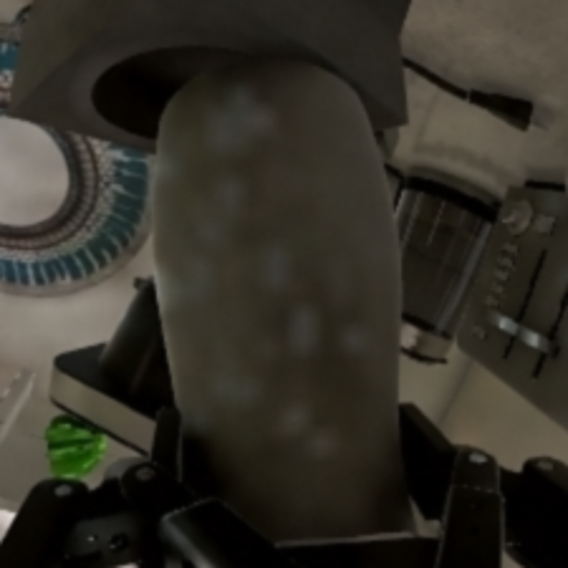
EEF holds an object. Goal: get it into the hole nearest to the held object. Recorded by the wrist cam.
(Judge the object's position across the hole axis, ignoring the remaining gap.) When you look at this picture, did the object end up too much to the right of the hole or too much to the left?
right
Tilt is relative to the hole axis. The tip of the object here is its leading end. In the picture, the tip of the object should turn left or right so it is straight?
right
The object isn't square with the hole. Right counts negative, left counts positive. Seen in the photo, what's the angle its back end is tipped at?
-4.5°
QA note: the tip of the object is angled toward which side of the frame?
Left
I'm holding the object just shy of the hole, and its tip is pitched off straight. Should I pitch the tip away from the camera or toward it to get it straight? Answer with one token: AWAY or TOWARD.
TOWARD
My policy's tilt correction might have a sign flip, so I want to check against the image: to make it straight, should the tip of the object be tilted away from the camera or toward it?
The tip should be tilted toward the camera.
